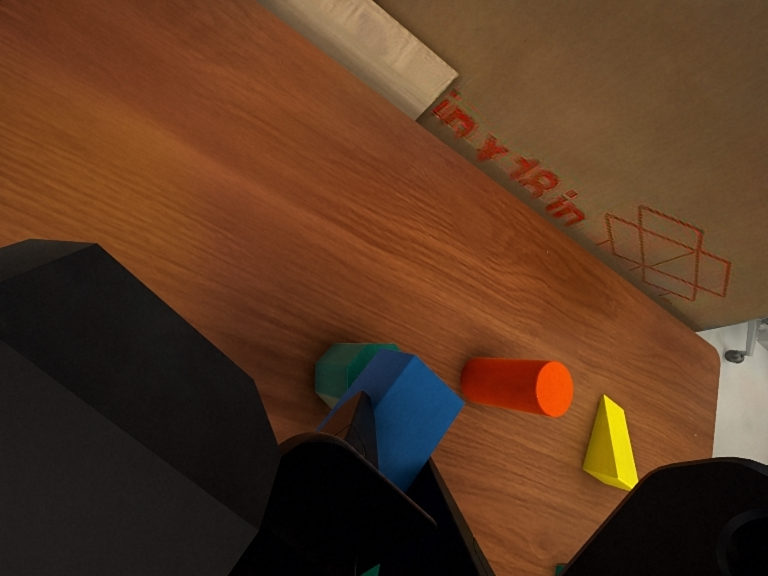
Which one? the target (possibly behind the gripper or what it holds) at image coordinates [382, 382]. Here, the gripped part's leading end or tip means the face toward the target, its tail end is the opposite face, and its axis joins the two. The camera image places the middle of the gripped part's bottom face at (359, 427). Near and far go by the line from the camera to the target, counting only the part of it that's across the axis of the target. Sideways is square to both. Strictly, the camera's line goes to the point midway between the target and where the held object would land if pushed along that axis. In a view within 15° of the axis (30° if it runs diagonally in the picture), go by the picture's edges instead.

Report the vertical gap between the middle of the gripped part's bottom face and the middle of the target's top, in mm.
16.9 mm
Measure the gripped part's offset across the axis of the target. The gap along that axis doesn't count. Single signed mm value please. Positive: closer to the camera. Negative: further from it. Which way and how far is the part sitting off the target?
14.6
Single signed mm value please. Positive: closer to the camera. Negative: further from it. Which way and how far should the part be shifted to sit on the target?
-14.6
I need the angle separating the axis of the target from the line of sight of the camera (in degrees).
30 deg
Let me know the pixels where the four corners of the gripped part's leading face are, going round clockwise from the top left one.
(380, 346), (425, 389), (335, 514), (281, 473)
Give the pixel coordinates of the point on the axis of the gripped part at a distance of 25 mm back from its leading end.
(385, 447)
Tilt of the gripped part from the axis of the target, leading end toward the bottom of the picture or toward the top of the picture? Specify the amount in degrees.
Up, 5 deg
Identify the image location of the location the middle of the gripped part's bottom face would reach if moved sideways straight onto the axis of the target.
(401, 385)
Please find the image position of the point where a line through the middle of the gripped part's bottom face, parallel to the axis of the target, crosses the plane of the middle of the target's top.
(341, 420)
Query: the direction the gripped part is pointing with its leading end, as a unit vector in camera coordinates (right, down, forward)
[-0.42, 0.05, 0.91]
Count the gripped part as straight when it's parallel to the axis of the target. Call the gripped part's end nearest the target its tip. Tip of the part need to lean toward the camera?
Yes
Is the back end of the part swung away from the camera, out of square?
No
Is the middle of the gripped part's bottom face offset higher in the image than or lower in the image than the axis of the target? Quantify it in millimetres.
Lower, 20.4 mm
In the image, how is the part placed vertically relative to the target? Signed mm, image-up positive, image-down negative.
-20.4 mm
